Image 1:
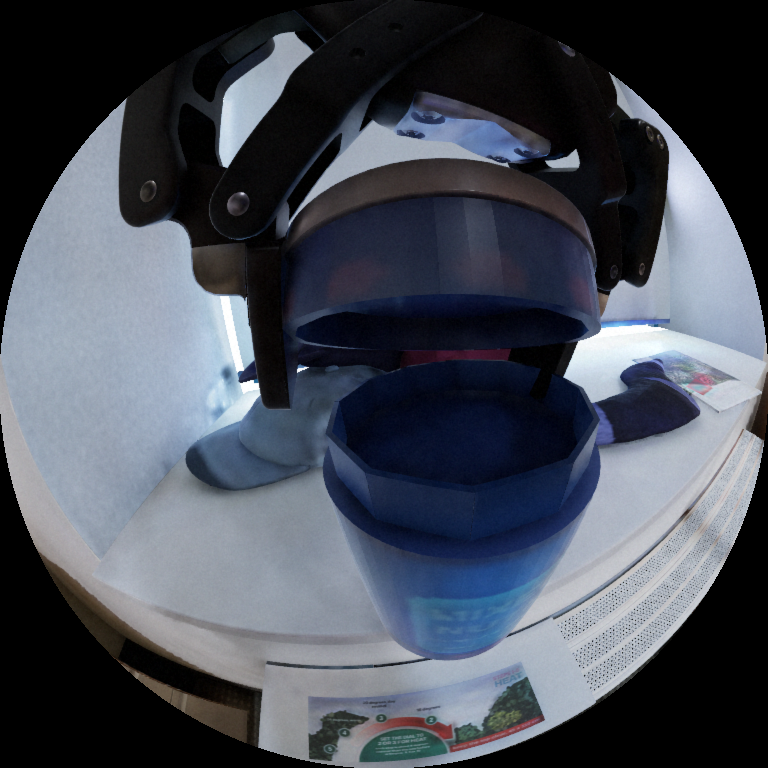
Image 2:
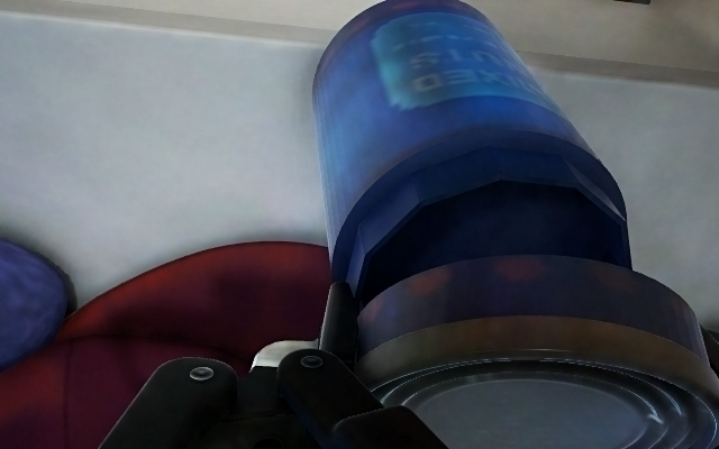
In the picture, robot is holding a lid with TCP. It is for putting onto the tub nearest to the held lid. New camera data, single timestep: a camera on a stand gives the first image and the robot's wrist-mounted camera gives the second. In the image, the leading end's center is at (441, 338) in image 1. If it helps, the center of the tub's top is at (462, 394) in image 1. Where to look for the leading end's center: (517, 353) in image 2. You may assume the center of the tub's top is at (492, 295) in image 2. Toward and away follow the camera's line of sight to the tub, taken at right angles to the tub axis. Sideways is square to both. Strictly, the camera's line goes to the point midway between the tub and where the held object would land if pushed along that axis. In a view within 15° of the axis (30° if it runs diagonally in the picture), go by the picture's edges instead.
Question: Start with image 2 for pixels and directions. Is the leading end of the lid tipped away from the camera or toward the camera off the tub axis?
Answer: toward
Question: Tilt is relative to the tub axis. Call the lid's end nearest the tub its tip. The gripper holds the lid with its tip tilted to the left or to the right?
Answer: The tip is tilted to the right.
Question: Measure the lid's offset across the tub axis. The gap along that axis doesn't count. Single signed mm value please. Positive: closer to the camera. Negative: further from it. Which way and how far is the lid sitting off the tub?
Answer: -5.4
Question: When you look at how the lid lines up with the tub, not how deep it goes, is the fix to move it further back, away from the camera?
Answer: No
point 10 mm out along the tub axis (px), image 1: (461, 355)
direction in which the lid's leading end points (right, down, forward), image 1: [0.01, 1.00, 0.04]
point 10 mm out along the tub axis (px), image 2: (504, 326)
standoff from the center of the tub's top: 13.6 mm
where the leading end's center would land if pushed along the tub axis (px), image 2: (499, 310)
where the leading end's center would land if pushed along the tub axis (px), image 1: (445, 390)
